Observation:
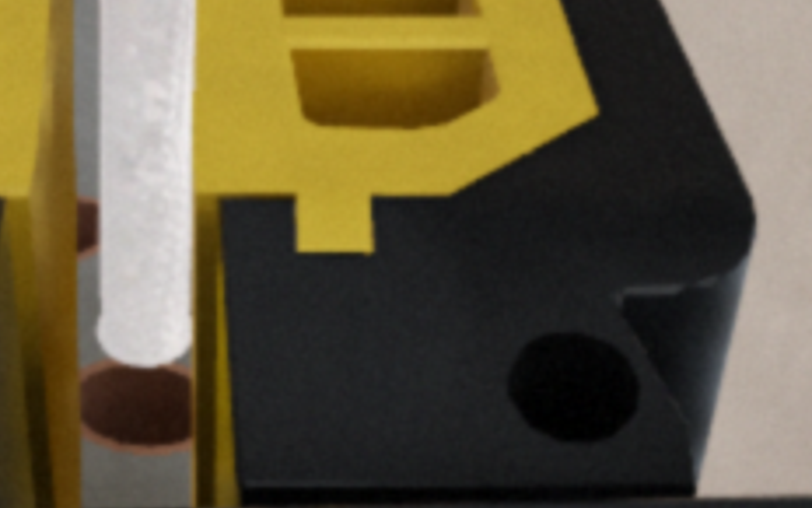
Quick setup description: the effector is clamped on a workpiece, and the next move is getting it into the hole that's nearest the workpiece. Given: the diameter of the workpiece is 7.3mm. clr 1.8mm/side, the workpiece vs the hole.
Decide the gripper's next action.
Swing the workpiece's back end 4 degrees right and 11 degrees to the far side, pivoting on its leading end. Shift the workpiece 2 mm to the near side. Then guide it straight in.
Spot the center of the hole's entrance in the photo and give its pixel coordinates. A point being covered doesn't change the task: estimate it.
(142, 404)
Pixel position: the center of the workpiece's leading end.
(145, 332)
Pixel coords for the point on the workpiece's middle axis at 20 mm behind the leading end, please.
(147, 130)
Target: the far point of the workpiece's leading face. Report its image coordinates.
(147, 299)
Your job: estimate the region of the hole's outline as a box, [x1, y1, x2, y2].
[71, 364, 213, 447]
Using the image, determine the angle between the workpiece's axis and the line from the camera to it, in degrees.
46
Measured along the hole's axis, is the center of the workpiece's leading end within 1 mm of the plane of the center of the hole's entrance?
No
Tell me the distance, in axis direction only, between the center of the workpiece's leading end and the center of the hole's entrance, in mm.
5
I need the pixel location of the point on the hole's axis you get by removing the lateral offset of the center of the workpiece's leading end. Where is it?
(148, 348)
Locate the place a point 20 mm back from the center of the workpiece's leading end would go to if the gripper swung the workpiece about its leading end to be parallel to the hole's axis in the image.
(167, 102)
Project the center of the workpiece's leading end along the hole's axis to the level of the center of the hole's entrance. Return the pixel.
(139, 389)
